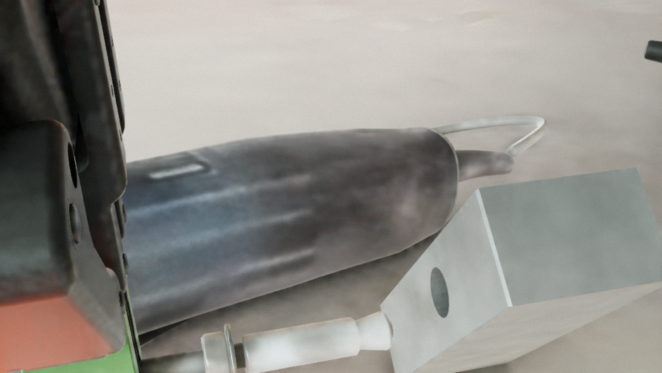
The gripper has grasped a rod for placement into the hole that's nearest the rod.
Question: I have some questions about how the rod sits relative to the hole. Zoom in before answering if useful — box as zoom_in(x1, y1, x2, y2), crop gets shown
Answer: zoom_in(160, 33, 500, 373)
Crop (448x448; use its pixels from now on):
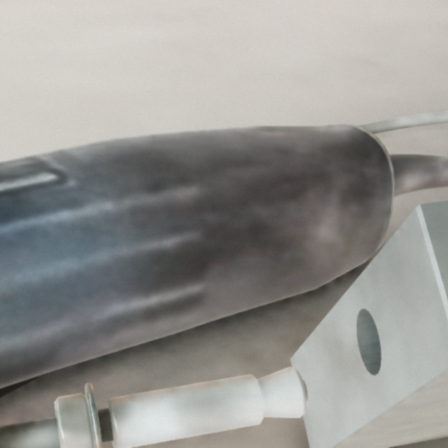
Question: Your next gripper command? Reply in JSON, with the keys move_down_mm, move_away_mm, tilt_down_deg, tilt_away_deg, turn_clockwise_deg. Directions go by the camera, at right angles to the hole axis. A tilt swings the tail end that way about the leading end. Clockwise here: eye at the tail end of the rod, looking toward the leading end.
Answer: {"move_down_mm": -7.3, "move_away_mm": 4.5, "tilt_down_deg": 0, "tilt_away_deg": 0, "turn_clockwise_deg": 0}
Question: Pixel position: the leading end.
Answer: [304, 390]
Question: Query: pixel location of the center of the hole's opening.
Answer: [368, 341]
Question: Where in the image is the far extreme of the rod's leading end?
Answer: [298, 391]
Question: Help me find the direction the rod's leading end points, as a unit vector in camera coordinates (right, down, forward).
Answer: [0.97, -0.13, 0.21]
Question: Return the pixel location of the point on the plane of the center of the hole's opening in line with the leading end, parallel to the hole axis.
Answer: [382, 377]
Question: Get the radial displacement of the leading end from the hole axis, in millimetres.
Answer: 8.6 mm
